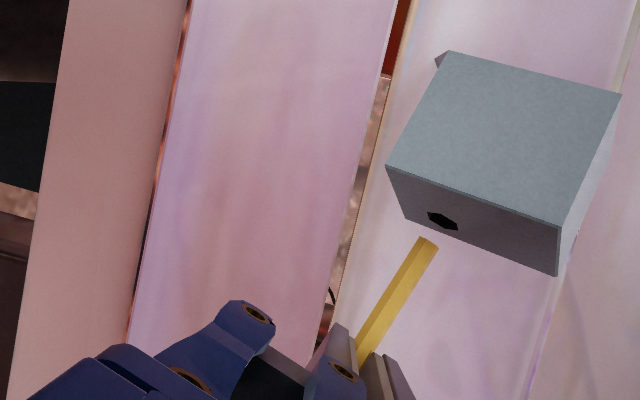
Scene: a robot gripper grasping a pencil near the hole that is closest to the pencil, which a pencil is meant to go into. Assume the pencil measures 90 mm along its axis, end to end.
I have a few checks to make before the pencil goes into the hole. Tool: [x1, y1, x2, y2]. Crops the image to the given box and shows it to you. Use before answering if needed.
[350, 200, 490, 340]
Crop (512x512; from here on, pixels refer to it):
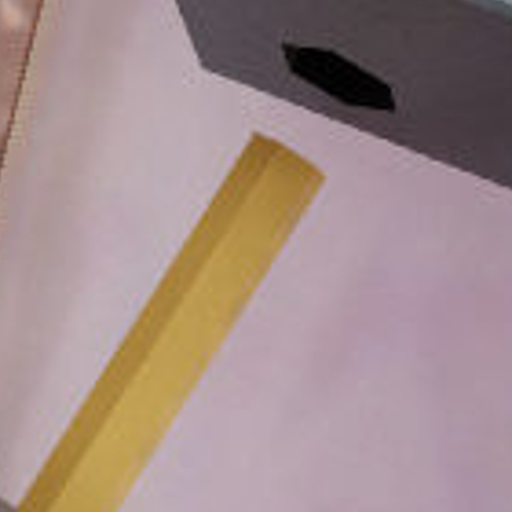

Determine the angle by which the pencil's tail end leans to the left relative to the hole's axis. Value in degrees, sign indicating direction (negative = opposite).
5

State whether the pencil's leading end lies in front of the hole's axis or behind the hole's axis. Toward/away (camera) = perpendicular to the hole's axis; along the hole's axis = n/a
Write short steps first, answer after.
Leading end at (290, 154), hole at (338, 78)
Gap along the axis ≈ 6.1 mm
Pushed straight in, it lands at (326, 85)
Its miss has a component of 12.0 px away from the viewer
Scale that way ≈ 4.46 px/mm
Offset = 12.0 / 4.46 = 2.7 mm
Final answer: Behind

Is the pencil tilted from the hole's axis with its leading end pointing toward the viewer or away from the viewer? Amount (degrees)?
Toward, 11°
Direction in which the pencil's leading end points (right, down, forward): [0.54, -0.84, 0.08]
